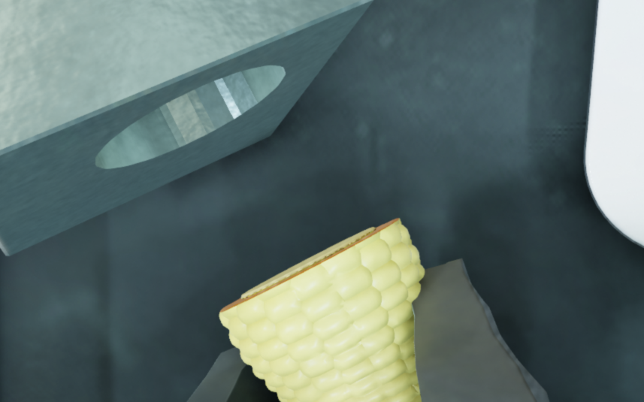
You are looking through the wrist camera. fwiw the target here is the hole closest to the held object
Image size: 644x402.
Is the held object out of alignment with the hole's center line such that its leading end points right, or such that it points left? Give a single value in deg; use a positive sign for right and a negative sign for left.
0.3
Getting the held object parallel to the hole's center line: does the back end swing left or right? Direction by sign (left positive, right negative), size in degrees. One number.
-0.3
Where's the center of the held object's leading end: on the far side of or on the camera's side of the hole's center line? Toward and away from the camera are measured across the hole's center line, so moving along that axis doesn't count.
Camera's side
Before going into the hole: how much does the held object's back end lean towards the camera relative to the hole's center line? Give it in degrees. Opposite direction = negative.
-1.4
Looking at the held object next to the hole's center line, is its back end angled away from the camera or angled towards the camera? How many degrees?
Away, 1.4 degrees
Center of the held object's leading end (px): (307, 260)
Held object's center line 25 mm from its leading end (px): (369, 382)
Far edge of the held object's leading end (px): (304, 259)
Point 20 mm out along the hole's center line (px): (239, 210)
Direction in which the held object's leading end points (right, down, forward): [-0.46, -0.88, 0.09]
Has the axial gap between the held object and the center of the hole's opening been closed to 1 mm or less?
No
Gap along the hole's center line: 34.6 mm
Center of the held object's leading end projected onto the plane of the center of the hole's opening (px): (223, 99)
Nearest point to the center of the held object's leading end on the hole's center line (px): (274, 278)
